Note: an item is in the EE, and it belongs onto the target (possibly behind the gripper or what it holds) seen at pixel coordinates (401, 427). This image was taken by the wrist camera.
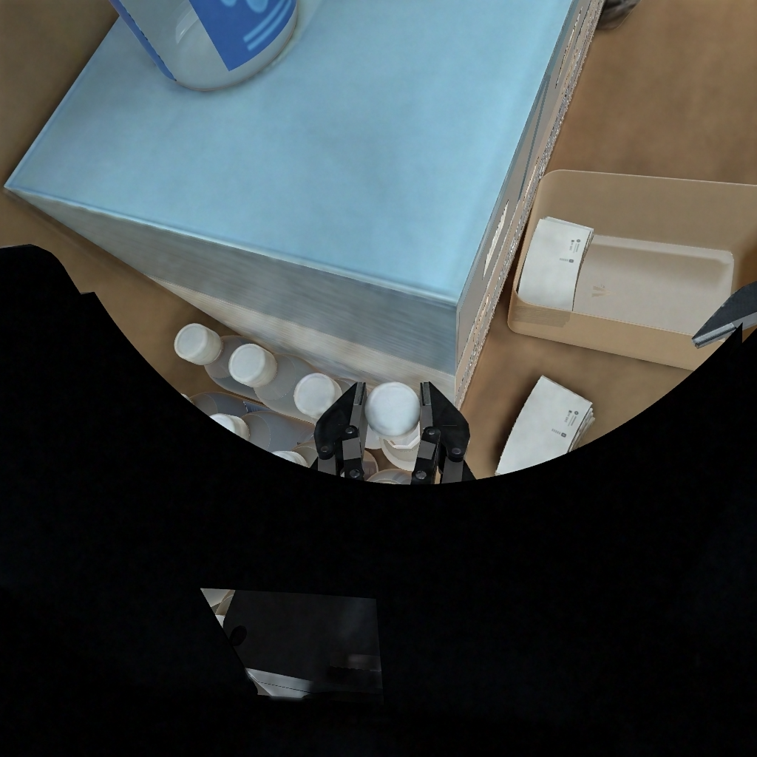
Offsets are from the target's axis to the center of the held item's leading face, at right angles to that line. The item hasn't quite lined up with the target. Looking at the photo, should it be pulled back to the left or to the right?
It should be pulled back to the right.

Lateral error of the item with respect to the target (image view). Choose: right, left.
Left

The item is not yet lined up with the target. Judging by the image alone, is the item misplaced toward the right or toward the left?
Toward the left

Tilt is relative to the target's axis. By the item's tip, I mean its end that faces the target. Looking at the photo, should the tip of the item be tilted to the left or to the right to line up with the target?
To the right.

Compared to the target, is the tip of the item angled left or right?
Left.

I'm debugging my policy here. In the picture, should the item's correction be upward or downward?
Downward

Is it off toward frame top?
Yes

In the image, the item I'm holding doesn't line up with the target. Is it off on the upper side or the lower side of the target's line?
upper
